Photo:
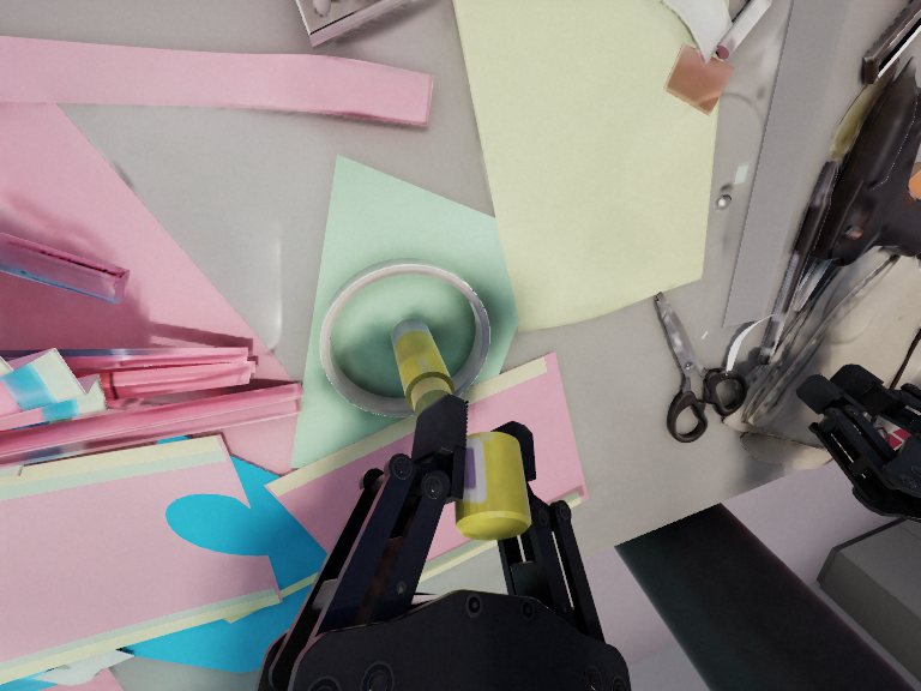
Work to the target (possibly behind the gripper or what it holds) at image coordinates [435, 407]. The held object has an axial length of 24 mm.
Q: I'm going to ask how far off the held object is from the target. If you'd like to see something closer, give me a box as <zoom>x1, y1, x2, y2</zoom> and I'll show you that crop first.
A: <zoom>350, 260, 610, 520</zoom>
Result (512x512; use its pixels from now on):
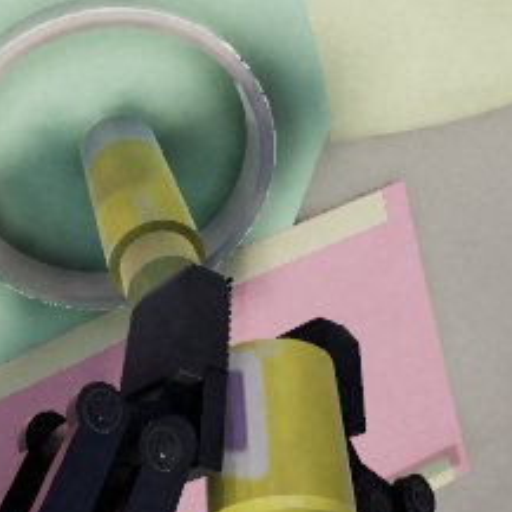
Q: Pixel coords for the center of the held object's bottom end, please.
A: (268, 372)
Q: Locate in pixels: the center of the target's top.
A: (167, 290)
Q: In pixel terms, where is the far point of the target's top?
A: (179, 319)
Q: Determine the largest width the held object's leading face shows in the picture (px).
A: 131 px
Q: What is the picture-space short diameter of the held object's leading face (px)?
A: 64 px
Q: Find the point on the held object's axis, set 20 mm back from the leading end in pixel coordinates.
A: (280, 502)
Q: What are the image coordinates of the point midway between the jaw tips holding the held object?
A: (249, 297)
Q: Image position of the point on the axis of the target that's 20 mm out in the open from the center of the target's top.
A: (190, 356)
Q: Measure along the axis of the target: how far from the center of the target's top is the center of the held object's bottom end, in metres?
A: 0.0350 m
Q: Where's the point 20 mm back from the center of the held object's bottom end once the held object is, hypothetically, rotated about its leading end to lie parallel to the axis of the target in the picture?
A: (314, 472)
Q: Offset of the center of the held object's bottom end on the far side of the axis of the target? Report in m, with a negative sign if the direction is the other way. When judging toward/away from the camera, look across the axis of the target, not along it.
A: -0.0045
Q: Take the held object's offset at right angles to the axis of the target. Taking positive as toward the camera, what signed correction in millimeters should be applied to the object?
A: -4.5 mm
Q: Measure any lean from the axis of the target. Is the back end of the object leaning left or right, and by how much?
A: Left, 17.0°
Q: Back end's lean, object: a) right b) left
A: b
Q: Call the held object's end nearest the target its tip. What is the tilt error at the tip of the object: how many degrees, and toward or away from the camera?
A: 15.2° toward the camera
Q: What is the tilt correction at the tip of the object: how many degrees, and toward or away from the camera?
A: 15.2° away from the camera
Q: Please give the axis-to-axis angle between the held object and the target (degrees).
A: 22.6 degrees
